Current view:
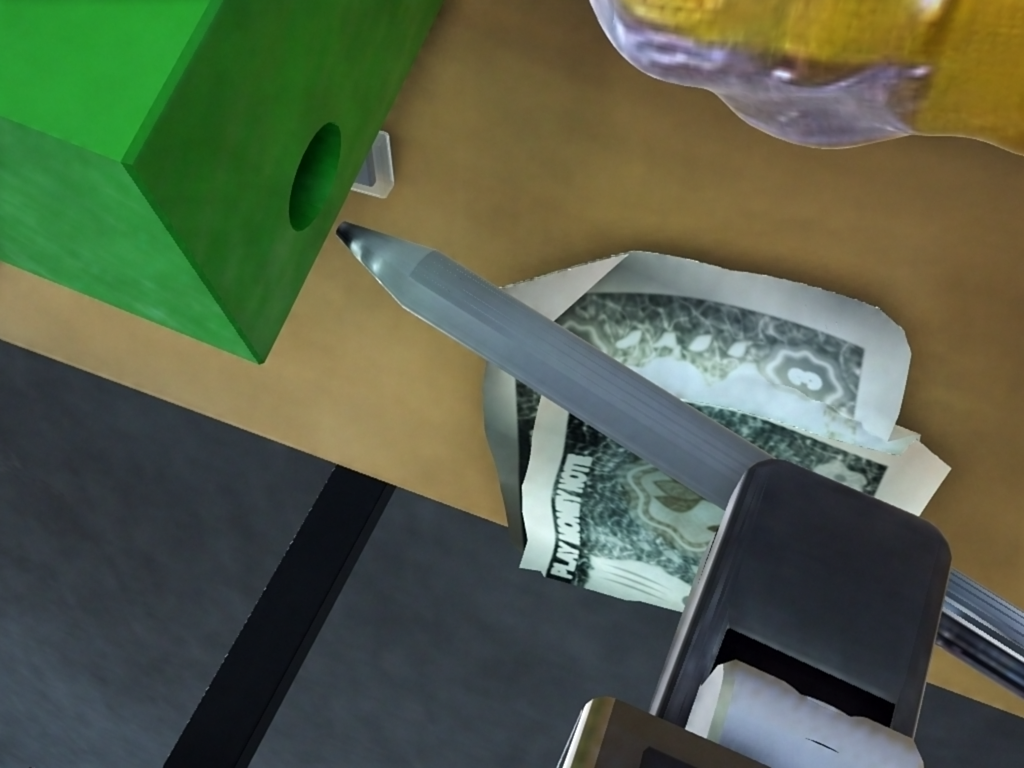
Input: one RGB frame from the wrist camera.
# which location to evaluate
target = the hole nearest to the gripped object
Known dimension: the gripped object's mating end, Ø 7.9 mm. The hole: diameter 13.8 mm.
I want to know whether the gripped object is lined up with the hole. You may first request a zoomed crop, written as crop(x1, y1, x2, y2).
crop(170, 0, 650, 480)
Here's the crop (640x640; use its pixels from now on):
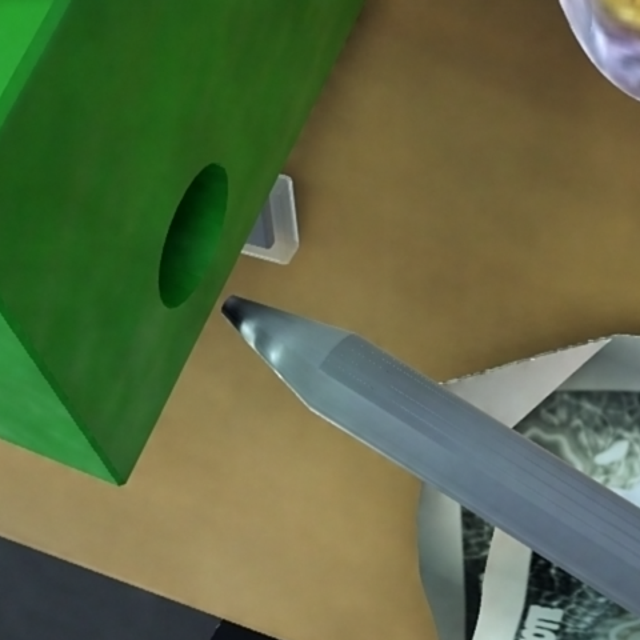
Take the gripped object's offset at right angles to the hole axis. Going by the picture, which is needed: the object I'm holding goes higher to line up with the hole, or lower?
higher
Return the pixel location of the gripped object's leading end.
x=228, y=305
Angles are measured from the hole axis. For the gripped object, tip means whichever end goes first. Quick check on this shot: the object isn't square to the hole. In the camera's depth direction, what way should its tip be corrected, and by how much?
Toward the camera, 9°
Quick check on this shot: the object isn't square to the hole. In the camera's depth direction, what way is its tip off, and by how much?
Away from the camera, 9°
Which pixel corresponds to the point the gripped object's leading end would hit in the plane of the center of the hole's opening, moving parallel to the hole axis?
x=173, y=283
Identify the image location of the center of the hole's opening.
x=194, y=236
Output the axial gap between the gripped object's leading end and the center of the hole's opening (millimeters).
5
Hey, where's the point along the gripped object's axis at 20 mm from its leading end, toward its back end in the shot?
x=411, y=418
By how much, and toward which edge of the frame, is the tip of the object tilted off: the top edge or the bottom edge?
10° toward the top edge
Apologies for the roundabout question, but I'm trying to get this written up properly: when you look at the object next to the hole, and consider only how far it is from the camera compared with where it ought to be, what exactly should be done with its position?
Move it farther from the camera
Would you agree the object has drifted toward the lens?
Yes
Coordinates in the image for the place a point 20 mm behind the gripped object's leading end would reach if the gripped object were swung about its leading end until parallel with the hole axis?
x=436, y=384
